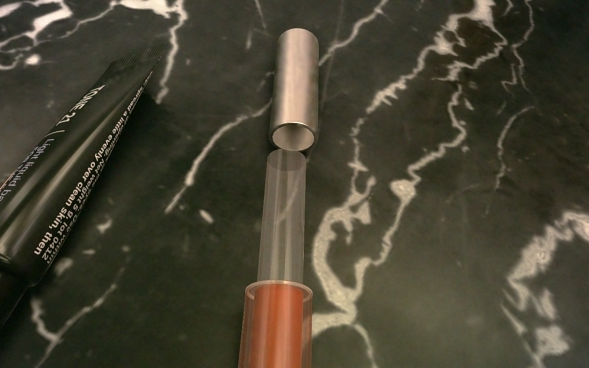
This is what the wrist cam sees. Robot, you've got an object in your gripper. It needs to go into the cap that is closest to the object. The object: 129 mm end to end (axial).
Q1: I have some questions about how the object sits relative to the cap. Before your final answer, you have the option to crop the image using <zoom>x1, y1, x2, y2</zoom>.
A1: <zoom>190, 110, 400, 320</zoom>
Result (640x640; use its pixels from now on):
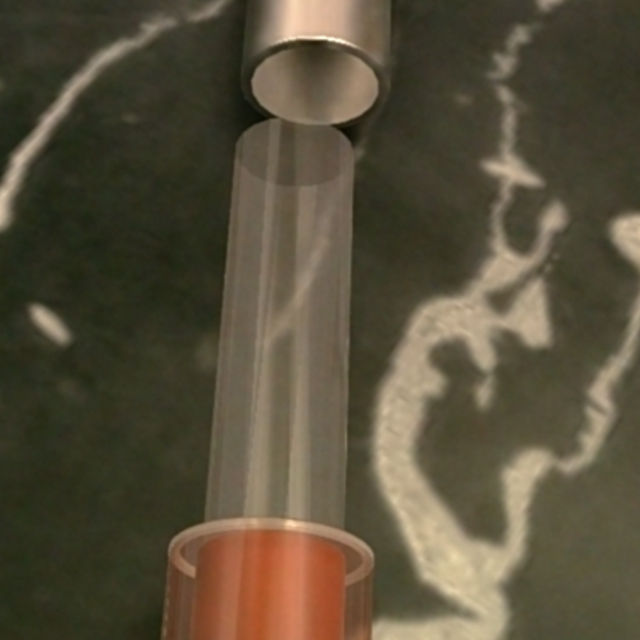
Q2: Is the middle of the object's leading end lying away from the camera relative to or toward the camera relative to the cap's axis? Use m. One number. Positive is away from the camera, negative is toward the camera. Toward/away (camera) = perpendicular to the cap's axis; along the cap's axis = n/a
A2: -0.002
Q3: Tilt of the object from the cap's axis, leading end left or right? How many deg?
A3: 0°
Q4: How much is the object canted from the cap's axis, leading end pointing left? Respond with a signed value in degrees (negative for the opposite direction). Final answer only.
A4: 0
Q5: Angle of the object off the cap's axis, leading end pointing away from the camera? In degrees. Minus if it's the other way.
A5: +1
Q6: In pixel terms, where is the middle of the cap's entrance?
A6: (315, 87)
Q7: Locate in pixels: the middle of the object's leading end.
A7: (294, 152)
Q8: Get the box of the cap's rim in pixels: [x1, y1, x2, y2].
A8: [252, 46, 378, 124]
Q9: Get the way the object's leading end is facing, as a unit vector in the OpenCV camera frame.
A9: [0.04, -0.84, 0.54]
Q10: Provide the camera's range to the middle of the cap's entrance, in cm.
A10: 12.7 cm
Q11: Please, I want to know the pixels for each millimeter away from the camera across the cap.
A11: 6.6
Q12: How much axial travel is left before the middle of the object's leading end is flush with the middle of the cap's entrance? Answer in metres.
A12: 0.009 m
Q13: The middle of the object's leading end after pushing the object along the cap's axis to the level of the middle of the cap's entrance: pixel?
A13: (299, 73)
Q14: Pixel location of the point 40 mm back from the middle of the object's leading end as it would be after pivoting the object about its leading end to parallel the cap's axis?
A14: (268, 599)
